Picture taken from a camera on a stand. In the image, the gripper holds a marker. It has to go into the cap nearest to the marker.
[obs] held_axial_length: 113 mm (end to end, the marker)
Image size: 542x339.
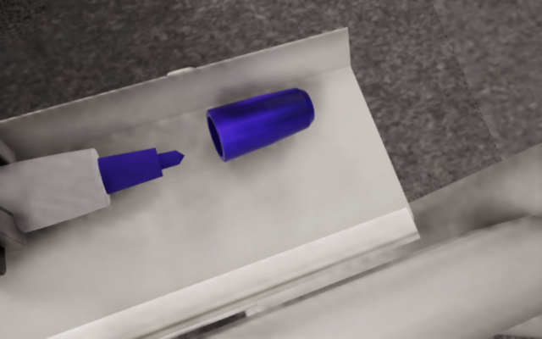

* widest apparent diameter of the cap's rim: 43 px
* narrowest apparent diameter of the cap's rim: 7 px
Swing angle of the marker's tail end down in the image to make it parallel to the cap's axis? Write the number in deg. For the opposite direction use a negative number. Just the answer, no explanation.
+4
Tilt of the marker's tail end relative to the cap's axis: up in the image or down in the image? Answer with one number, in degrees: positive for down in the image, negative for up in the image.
-4
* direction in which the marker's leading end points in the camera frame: [0.95, -0.26, 0.20]
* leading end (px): (184, 155)
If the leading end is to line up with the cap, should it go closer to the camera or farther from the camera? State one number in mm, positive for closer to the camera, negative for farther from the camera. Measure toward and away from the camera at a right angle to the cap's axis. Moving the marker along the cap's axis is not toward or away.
-0.9
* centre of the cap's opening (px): (215, 136)
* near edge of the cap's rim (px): (218, 135)
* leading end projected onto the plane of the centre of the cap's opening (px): (218, 144)
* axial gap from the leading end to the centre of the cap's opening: 9.7 mm
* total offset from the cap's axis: 2.4 mm
